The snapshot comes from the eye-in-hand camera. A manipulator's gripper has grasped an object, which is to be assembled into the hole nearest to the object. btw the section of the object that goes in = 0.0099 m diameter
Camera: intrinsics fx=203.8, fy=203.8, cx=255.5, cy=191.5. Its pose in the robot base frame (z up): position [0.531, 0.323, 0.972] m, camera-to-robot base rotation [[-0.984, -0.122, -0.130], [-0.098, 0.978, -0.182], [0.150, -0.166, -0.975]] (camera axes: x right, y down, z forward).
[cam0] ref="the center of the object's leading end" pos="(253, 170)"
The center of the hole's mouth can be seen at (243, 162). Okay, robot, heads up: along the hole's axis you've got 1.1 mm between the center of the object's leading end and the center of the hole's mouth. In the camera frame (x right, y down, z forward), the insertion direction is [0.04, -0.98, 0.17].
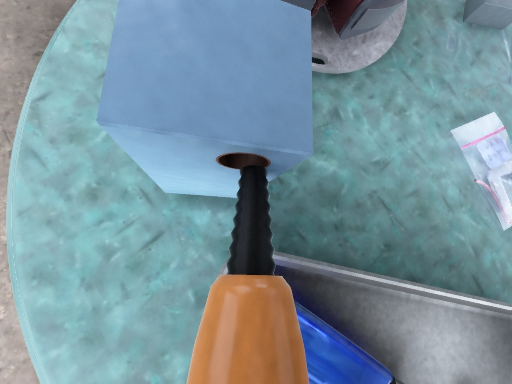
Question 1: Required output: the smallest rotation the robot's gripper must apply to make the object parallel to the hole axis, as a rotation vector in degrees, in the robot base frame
[-13, -1, 1]

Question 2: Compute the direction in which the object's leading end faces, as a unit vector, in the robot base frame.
[0.04, -0.97, -0.23]

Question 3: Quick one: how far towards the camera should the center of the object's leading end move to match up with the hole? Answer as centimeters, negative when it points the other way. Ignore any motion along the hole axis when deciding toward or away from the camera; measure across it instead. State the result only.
0.2

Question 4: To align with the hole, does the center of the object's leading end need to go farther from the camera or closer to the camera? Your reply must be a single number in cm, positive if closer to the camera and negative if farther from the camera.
0.2

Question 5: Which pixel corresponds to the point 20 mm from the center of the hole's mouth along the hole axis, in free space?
(239, 252)

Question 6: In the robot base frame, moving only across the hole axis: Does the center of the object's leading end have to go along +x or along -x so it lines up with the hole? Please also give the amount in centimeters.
+x, 0.3 cm

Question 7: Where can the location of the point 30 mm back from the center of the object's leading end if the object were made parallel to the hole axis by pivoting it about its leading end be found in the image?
(248, 304)

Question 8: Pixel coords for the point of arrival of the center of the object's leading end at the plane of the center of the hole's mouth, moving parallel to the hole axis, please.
(254, 166)

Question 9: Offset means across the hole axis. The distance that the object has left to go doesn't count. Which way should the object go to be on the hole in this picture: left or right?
left

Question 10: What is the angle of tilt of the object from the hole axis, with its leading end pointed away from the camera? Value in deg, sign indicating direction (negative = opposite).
13

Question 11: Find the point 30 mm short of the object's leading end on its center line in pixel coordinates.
(249, 313)

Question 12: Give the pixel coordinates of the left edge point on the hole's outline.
(218, 161)

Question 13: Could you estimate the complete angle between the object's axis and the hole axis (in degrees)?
13 deg
